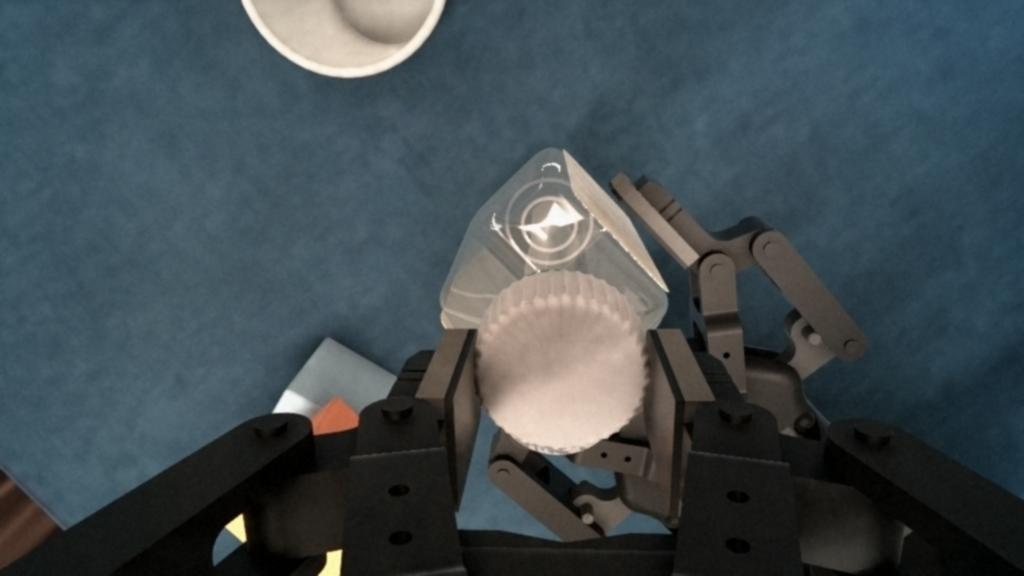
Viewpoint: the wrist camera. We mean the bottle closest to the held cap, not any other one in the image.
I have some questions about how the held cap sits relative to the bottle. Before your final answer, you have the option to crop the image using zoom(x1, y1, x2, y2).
zoom(390, 100, 810, 520)
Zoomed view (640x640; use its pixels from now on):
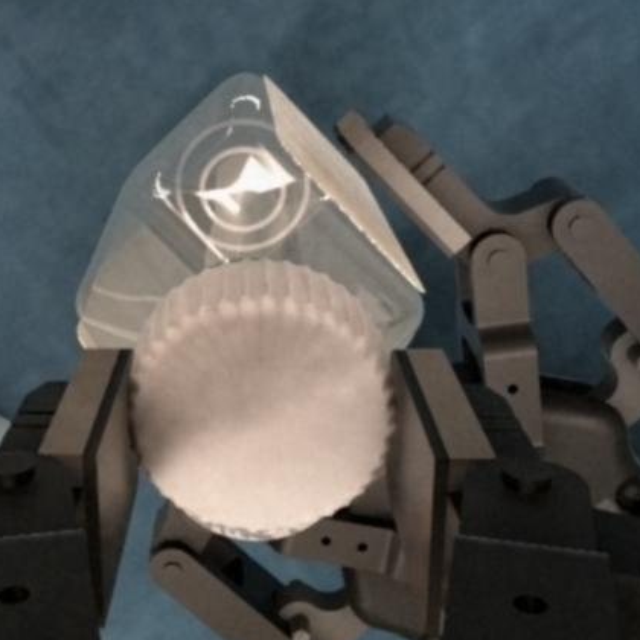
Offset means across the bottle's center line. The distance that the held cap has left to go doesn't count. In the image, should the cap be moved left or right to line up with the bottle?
Left
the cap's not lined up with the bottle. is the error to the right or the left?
to the right
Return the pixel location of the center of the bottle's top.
(256, 455)
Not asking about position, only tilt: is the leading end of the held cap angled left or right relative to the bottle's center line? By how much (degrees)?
Right, 1 degree
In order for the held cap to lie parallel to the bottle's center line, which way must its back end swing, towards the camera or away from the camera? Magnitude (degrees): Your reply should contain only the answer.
Towards, 6 degrees
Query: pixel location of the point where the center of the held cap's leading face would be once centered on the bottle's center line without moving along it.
(257, 484)
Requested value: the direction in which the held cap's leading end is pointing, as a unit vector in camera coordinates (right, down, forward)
[0.05, -0.40, 0.92]
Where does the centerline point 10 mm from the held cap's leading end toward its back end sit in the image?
(259, 409)
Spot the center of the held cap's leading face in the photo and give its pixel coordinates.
(259, 374)
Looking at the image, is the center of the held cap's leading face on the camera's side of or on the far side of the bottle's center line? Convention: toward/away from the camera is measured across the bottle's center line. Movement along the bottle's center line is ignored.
Camera's side
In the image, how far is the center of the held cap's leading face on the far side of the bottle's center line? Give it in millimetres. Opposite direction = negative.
-17.5
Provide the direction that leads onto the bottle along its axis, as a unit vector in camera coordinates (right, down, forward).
[0.04, -0.30, 0.95]
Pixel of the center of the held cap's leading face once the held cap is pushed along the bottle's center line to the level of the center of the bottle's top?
(257, 350)
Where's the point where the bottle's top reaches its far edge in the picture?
(260, 541)
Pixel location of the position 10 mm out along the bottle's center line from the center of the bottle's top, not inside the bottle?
(257, 485)
